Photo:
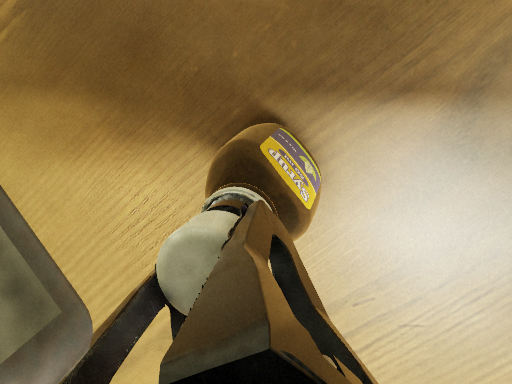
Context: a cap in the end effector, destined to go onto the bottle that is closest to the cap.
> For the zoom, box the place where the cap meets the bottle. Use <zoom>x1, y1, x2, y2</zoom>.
<zoom>150, 160, 310, 320</zoom>
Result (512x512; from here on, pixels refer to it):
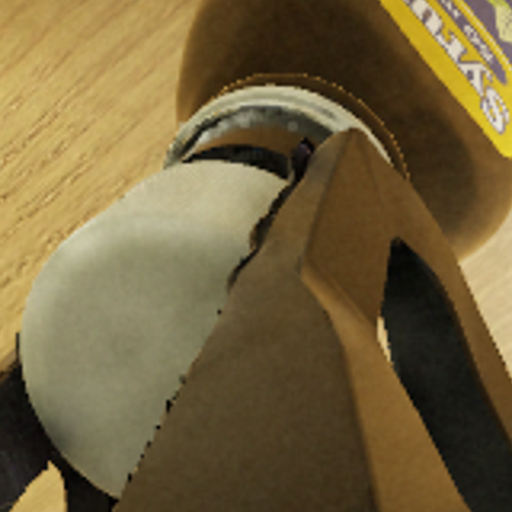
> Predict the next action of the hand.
Swing the cap's back end 3.1° to the right and 4.4° toward the bottom of the picture, pivoting on its leading end. Shift the cap 4 mm to the left and 3 mm toward the bottom of the picture. Then guide it straight on.
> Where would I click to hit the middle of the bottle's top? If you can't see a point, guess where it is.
(246, 251)
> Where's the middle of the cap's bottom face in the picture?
(226, 308)
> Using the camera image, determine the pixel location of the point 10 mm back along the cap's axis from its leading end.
(187, 347)
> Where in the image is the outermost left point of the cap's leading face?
(86, 290)
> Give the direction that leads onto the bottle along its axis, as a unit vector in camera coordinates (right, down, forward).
[0.23, -0.30, 0.92]
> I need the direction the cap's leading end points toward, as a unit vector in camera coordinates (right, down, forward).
[0.29, -0.23, 0.93]
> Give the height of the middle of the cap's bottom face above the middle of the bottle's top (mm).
20
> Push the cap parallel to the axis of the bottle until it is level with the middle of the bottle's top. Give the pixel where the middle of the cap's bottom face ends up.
(281, 231)
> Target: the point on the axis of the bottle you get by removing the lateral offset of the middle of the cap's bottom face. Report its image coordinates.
(187, 331)
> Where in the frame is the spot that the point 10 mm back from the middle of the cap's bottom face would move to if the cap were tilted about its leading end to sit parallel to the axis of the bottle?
(193, 356)
